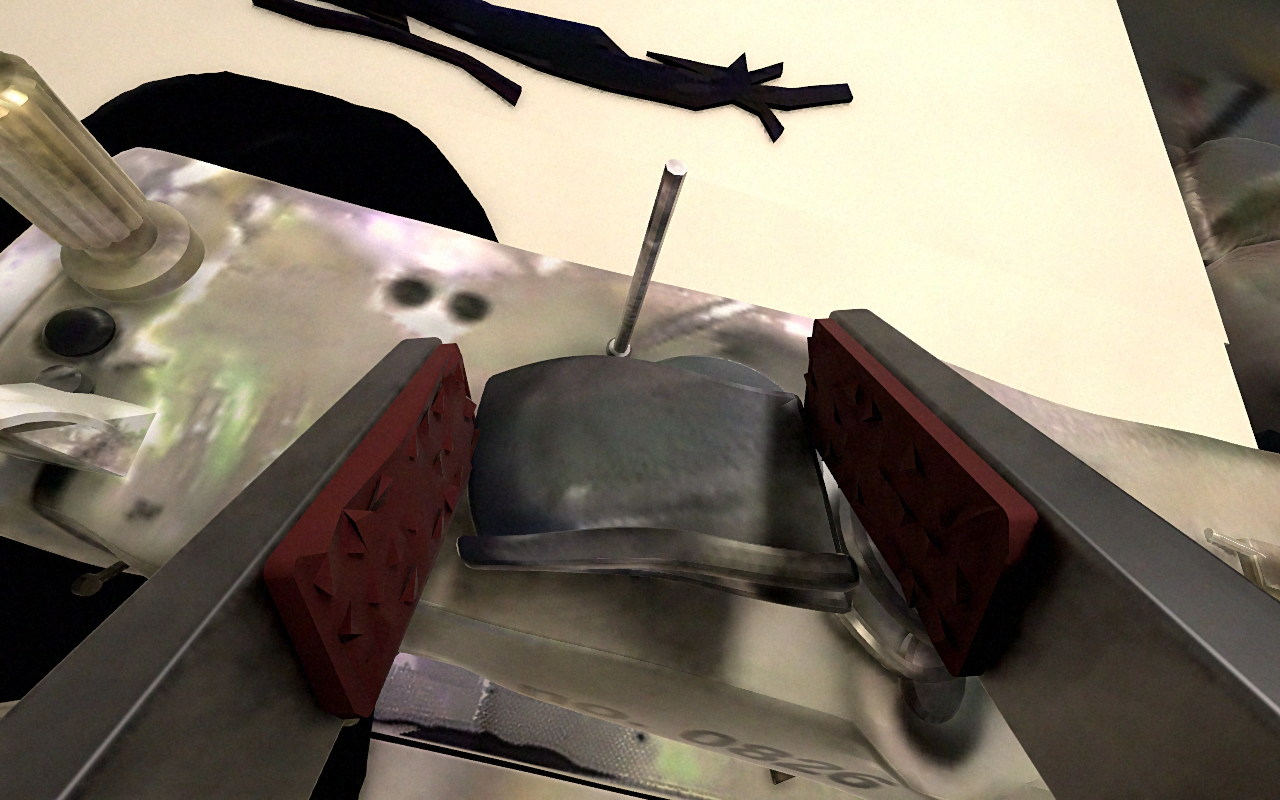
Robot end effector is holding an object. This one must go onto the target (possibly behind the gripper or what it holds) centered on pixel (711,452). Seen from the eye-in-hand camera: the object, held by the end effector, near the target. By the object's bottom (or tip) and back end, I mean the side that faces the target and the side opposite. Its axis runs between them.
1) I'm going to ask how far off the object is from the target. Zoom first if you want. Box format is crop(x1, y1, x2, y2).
crop(250, 40, 1010, 800)
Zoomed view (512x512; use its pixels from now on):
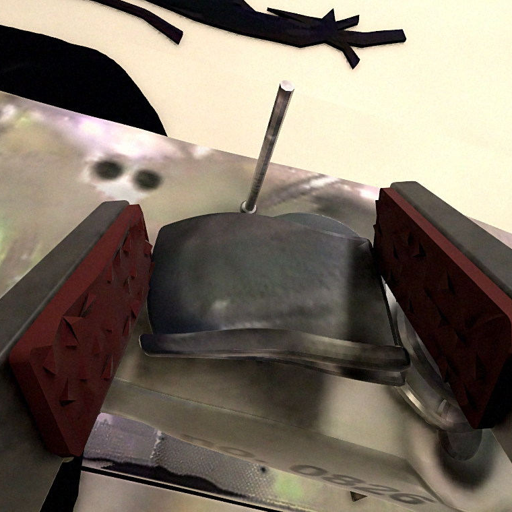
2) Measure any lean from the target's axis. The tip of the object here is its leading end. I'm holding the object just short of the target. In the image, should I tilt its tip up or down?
Up
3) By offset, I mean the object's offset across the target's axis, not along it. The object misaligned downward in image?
Yes
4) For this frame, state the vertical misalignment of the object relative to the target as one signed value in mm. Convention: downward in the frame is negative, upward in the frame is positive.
-7 mm
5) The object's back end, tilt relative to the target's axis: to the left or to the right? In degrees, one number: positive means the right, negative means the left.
-12
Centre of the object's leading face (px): (269, 286)
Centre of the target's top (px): (310, 277)
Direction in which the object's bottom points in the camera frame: [0.03, 0.49, 0.87]
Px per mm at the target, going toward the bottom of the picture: 3.8
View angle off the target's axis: 26°
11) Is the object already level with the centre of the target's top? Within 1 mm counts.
No
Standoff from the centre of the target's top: 14 mm
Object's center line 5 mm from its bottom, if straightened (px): (274, 278)
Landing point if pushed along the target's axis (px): (258, 304)
